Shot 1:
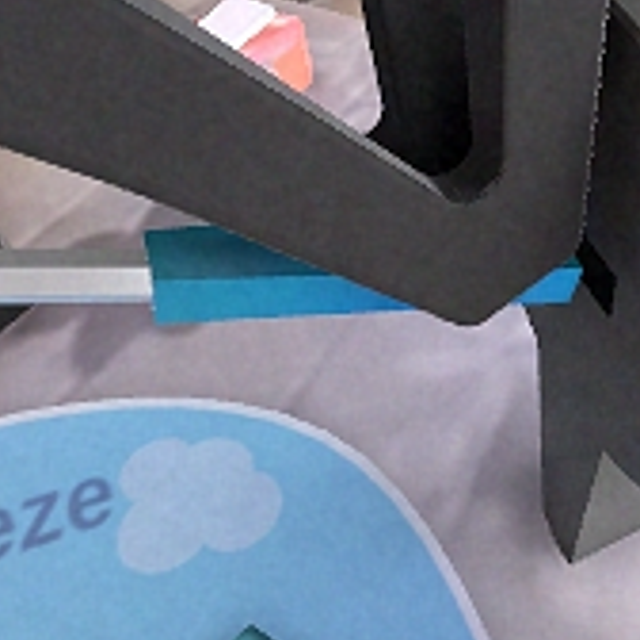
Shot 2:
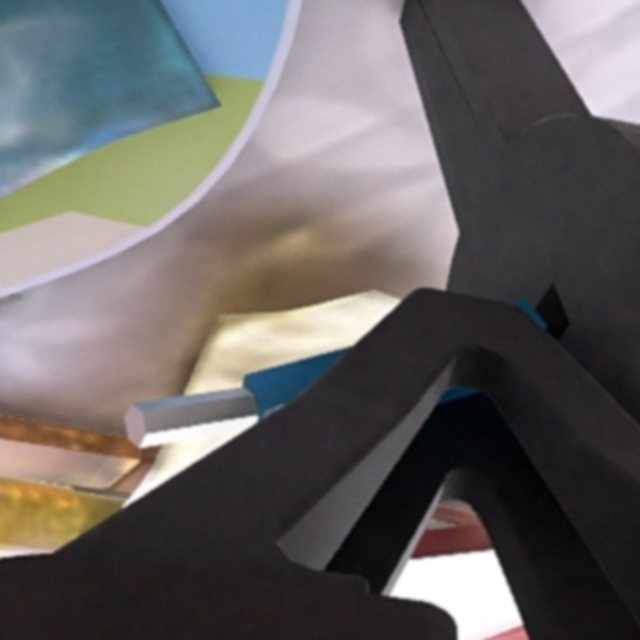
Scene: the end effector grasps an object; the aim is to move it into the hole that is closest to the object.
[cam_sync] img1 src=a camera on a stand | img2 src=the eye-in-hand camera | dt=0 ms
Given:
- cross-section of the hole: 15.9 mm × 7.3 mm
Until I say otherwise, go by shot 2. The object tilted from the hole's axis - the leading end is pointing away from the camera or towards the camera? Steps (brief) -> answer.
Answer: If it were straight, the object would be seen about 60° from end-on
It's seen about 48° from end-on
Its tail end leans 60 - 48 = 12° towards the camera, so its leading end points away from the camera
Final answer: away
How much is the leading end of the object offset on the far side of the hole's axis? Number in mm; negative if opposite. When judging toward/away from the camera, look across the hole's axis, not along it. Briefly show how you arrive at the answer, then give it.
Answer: Shot 2: leading end at (521, 343), hole at (535, 339)
Shot 1: leading end at (550, 245), hole at (579, 252)
Let g be the gap along the axis, d the offset away from shot 2's camera, and s the offset downward in shot 2
s ≈ 0.6 mm
In shot 2 it looks 1.9 mm out along the axis: 0.86 g + 0.51 d = 1.9
In shot 1 it looks -1.9 mm across the axis (down is positive): 1.0 d + 0.01 s = -1.9
Solving: g = 3.3 mm, d = -1.9 mm
Final answer: -1.9
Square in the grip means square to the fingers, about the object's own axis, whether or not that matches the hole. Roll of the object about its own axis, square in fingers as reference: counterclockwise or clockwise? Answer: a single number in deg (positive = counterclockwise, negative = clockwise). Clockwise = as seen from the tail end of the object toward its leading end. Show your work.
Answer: Across its leading end, its midline runs from (512, 330) to (531, 357)
Square in the fingers, that would run from (510, 333) to (533, 354)
So it's rolled about 13° clockwise
Final answer: -13
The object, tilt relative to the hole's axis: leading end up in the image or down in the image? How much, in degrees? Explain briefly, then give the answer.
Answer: Leading end at (521, 343)
50 mm back along its center line: (154, 429)
If it were straight, that would be at (123, 325)
The difference has a component of 98.2 px down in the image
At about 9.7 px/mm, that's 98.2 / 9.7 = 10.1 mm
Its tail end leans asin(10.1 / 50) = 12° that way, so its leading end points up in the image
Final answer: up, 12°
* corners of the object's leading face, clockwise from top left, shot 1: (532, 192), (583, 268), (569, 301), (521, 224)
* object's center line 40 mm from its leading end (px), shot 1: (143, 273)
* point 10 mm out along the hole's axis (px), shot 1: (499, 280)
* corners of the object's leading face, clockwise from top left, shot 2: (534, 297), (554, 324), (509, 388), (491, 361)
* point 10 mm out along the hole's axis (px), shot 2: (471, 336)
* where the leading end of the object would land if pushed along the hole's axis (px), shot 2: (542, 344)
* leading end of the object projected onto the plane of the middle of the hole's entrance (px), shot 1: (575, 236)
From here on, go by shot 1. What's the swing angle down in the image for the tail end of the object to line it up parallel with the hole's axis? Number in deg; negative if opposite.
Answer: +13
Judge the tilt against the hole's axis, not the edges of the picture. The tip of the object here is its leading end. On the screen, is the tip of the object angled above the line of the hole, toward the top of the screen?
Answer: No
